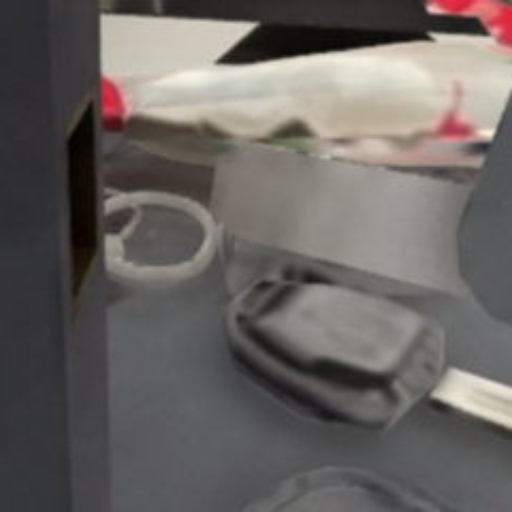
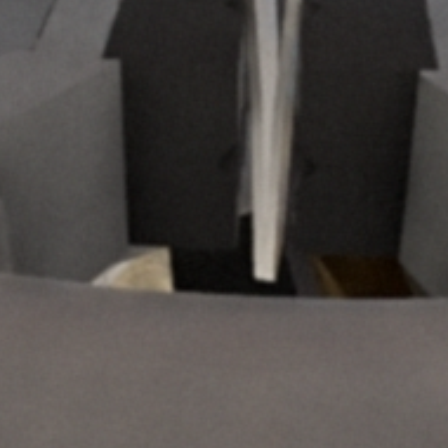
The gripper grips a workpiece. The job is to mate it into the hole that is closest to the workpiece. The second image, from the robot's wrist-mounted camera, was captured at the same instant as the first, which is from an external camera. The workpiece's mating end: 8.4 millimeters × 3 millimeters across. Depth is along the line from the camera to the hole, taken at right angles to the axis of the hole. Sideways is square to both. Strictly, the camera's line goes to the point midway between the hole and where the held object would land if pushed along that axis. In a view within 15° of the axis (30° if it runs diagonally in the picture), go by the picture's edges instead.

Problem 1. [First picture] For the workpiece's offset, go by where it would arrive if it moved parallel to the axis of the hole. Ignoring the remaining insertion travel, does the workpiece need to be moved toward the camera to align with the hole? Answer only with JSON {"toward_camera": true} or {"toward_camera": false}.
{"toward_camera": true}

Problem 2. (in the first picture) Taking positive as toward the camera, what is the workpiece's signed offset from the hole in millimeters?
-6.9 mm

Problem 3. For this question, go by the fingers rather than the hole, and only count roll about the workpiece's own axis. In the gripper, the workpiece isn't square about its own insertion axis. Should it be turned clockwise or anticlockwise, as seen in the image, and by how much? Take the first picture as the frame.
anticlockwise, 7°

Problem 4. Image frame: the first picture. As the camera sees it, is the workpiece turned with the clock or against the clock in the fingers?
with

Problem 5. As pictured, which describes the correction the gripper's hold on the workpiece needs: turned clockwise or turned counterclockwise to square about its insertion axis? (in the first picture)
It needs to be turned counterclockwise.

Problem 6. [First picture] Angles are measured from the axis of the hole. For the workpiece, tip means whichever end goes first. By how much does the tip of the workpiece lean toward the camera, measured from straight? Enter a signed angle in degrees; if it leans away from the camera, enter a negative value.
-22°

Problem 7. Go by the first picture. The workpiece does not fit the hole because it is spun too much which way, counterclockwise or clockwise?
clockwise

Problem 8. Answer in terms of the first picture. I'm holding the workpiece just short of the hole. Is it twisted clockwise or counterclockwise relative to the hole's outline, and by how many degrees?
Clockwise, 21 degrees.

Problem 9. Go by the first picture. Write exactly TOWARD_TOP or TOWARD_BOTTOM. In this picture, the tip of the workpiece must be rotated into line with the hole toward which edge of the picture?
TOWARD_BOTTOM

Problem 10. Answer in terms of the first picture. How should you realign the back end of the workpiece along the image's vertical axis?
Tilt it up

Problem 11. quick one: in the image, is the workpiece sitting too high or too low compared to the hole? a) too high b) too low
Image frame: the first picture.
a
